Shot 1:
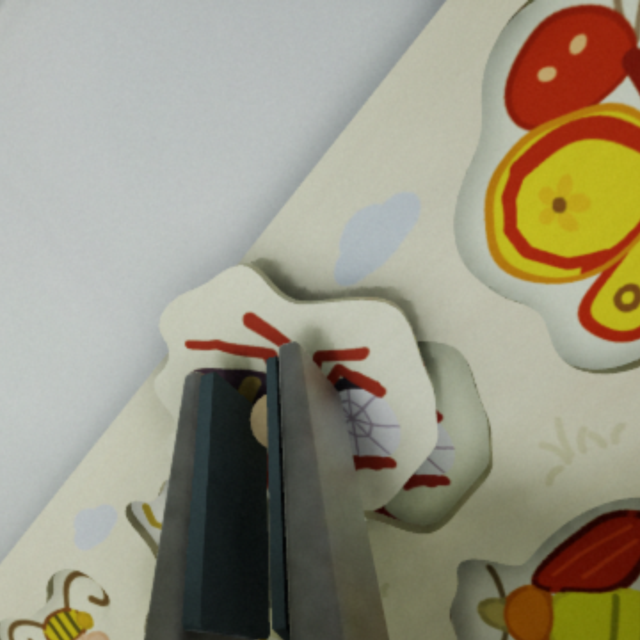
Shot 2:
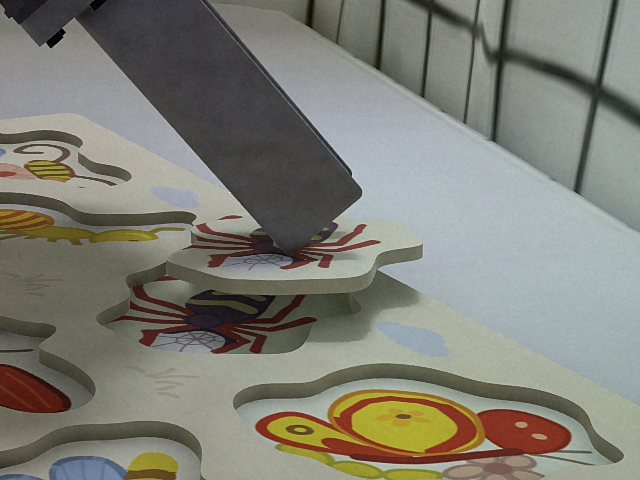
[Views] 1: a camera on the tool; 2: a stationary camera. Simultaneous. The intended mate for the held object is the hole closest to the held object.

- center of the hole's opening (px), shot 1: (341,434)
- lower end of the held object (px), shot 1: (280,399)
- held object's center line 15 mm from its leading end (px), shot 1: (261,429)
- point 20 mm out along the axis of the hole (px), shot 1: (332,474)
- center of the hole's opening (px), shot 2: (226,302)
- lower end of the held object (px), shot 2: (289,255)
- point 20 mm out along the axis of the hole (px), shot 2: (228,221)
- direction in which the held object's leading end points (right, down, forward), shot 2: [0.00, 0.97, 0.26]
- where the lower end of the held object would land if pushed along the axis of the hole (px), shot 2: (287,290)
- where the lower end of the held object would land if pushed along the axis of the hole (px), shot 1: (288,387)
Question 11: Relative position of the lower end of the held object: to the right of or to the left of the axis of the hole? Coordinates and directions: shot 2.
right
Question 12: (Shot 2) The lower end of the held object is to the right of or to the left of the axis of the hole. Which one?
right
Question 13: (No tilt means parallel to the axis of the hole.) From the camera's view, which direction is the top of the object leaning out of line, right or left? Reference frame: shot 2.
Left
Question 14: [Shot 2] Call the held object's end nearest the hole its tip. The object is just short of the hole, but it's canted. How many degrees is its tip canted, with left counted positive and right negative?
-3°
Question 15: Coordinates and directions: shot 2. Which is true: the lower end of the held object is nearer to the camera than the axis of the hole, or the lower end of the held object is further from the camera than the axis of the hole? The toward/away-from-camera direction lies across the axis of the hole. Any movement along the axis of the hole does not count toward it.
further
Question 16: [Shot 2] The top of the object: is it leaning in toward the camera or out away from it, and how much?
Out away from the camera, 3 degrees
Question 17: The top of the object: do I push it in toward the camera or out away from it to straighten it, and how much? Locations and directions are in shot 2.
In toward the camera, 3 degrees
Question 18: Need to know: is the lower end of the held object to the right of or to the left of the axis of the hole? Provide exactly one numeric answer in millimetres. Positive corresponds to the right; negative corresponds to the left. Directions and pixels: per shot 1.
-16.1
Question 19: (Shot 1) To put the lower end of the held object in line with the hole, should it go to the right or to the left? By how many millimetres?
right, 16.1 mm
